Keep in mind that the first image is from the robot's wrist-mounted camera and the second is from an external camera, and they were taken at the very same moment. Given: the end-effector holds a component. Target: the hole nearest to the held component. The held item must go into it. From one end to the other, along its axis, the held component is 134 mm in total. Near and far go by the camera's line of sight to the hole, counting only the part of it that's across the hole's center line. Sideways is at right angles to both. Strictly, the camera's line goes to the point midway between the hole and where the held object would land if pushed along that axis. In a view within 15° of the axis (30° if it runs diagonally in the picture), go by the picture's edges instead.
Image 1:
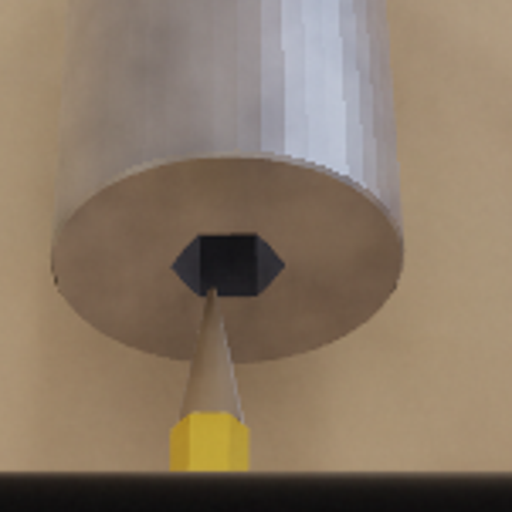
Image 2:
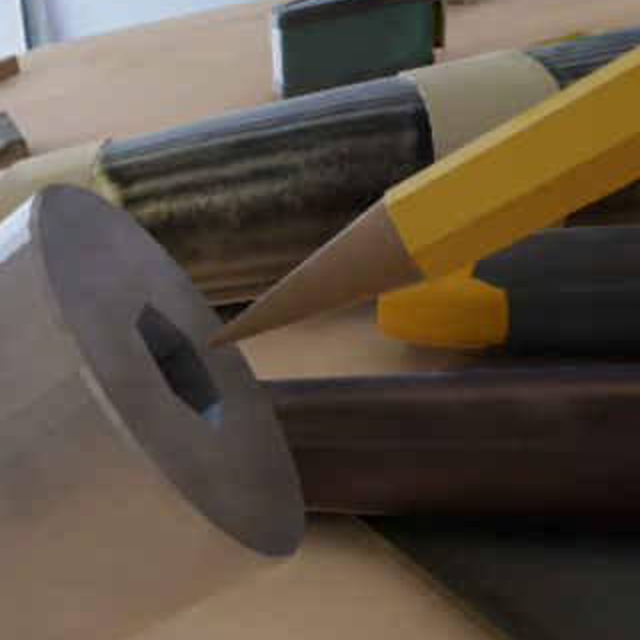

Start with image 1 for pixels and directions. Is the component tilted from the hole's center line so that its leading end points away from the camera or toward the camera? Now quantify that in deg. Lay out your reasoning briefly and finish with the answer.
Leading end at [212, 290]
10 mm back along its center line: [210, 374]
If it were straight, that would be at [211, 370]
The difference has a component of 4.8 px away from the camera
At about 5.53 px/mm, that's 4.8 / 5.53 = 0.9 mm
Its back end leans asin(0.9 / 10) = 5° that way, so its leading end points toward the camera
Answer: Toward, 5 degrees

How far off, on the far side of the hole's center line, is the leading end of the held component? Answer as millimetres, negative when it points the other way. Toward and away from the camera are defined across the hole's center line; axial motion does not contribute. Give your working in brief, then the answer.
Image 1: leading end at [212, 290], hole at [228, 266]
Image 2: leading end at [210, 345], hole at [181, 363]
Let g be the gap along the axis, d the offset away from image 1's camera, and s the offset to the right in image 1
s ≈ -1.7 mm
In image 1 it looks 2.5 mm out along the axis: 0.81 g + 0.59 d = 2.5
In image 2 it looks 0.0 mm across the axis (down is positive): 0.97 d - 0.24 s = 0.0
Solving: g = 3.4 mm, d = -0.4 mm
Answer: -0.4

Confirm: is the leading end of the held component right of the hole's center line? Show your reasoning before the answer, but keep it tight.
Leading end at [212, 290], hole at [228, 266]
Gap along the axis ≈ 3.4 mm
Pushed straight in, it lands at [212, 264]
Its miss has a component of 15.9 px left
Scale that way ≈ 9.47 px/mm
Offset = 15.9 / 9.47 = 1.7 mm
Answer: No
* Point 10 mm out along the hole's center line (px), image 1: [228, 344]
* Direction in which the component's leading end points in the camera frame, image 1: [-0.01, -0.77, 0.64]
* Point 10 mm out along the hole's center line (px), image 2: [286, 294]
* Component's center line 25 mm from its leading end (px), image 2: [538, 166]
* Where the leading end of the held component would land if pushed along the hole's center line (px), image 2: [176, 367]

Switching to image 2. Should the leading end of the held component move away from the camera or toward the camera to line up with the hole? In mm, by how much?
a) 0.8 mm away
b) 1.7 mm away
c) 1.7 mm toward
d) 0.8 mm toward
b
